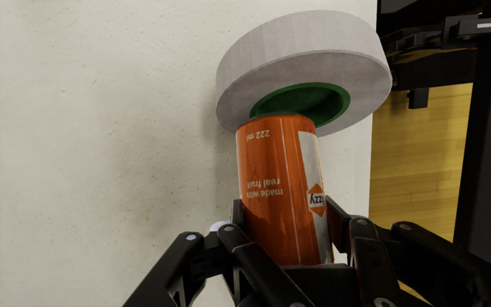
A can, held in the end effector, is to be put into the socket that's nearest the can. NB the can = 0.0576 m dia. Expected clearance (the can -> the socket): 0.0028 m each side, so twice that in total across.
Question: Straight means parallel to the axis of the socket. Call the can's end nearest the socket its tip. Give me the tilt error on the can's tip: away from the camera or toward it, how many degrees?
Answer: Toward the camera, 7°

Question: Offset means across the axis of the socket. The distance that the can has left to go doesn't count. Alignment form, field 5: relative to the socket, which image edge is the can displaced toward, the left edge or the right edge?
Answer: Left edge

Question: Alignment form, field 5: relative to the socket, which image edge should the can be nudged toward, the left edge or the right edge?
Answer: Right edge

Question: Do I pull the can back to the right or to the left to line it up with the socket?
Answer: right
